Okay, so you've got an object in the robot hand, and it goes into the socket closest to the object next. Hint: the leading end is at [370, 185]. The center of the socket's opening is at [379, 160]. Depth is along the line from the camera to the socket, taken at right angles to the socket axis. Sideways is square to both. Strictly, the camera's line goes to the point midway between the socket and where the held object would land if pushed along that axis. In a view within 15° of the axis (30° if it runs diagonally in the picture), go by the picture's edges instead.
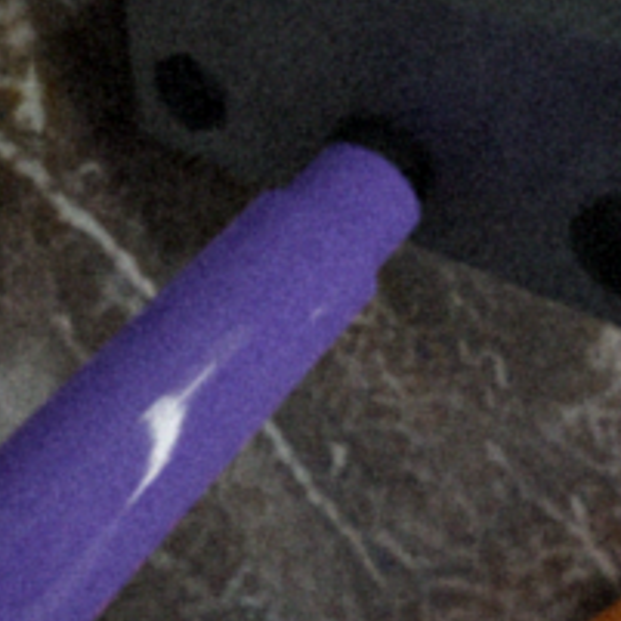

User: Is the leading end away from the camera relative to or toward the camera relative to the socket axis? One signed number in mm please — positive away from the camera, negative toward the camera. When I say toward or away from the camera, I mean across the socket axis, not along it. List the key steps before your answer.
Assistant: Leading end at [370, 185], socket at [379, 160]
Gap along the axis ≈ 8.0 mm
Pushed straight in, it lands at [388, 167]
Its miss has a component of 0.7 px toward the camera
Scale that way ≈ 3.2 px/mm
Offset = 0.7 / 3.2 = 0.2 mm
So: -0.2
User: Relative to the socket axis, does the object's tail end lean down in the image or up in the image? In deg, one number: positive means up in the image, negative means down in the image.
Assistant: -1
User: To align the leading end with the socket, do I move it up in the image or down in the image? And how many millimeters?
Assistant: 2.7 mm up
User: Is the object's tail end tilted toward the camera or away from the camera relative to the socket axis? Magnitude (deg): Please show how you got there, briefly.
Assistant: If it were straight, the object would be seen about 46° from end-on
It's seen about 58° from end-on
Its tail end leans 58 - 46 = 12° away from the camera, so its leading end points toward the camera
So: 12° away
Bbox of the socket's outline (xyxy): [328, 110, 434, 208]
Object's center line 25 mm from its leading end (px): [301, 258]
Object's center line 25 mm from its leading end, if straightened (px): [309, 247]
